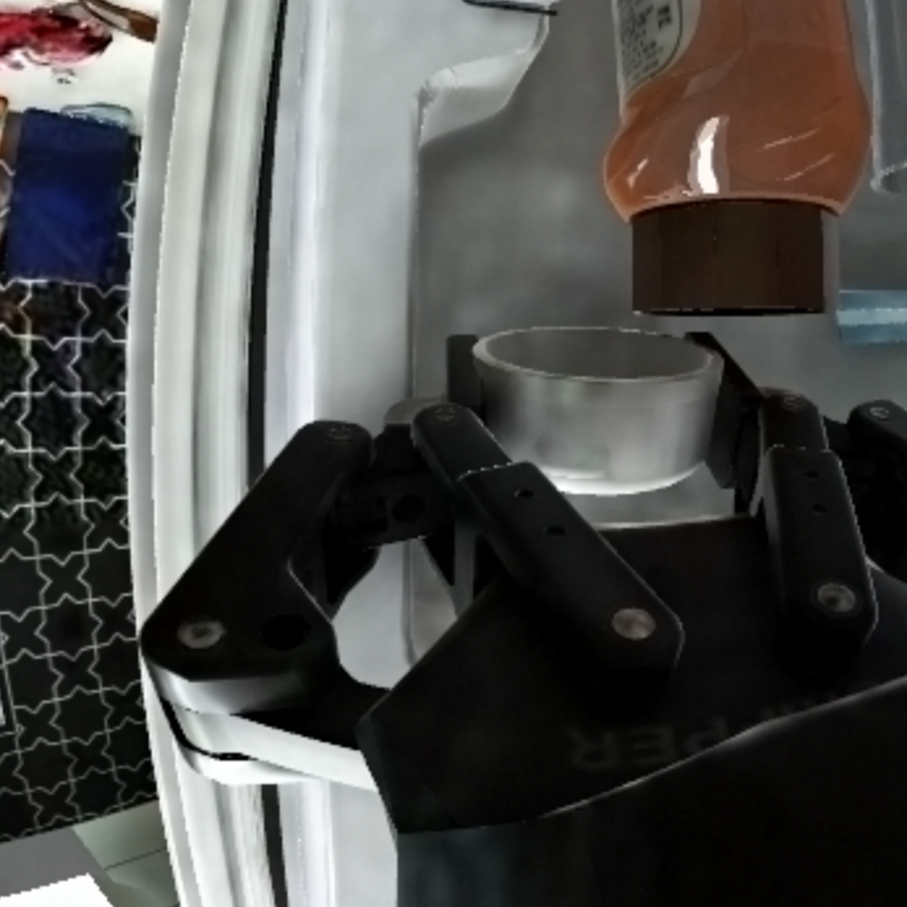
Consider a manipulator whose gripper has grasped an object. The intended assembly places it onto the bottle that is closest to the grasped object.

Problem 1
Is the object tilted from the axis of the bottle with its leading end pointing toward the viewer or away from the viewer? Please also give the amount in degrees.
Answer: toward, 11°
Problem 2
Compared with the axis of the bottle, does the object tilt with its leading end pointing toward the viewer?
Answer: yes
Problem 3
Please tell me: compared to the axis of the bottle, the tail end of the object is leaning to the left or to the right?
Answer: left
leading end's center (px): x=598, y=349
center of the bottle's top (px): x=734, y=313
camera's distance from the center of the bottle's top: 16.0 cm
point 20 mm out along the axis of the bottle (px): x=733, y=403
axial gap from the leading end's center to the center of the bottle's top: 8 mm
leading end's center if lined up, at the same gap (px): x=734, y=349
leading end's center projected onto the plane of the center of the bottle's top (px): x=598, y=312
